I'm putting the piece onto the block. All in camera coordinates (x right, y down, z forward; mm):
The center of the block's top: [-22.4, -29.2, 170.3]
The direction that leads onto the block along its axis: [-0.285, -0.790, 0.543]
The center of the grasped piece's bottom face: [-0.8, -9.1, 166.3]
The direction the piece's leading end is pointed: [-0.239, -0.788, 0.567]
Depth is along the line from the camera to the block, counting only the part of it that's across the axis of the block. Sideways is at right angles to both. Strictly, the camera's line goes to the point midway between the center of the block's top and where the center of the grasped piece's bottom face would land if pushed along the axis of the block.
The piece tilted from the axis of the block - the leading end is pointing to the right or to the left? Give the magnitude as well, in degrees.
2° right

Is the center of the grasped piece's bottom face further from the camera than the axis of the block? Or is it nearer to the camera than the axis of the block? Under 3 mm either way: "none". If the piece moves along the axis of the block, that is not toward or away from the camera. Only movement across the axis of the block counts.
further

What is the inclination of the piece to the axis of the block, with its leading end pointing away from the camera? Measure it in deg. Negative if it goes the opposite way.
2

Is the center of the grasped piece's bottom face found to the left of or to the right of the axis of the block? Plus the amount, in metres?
0.0139 m right
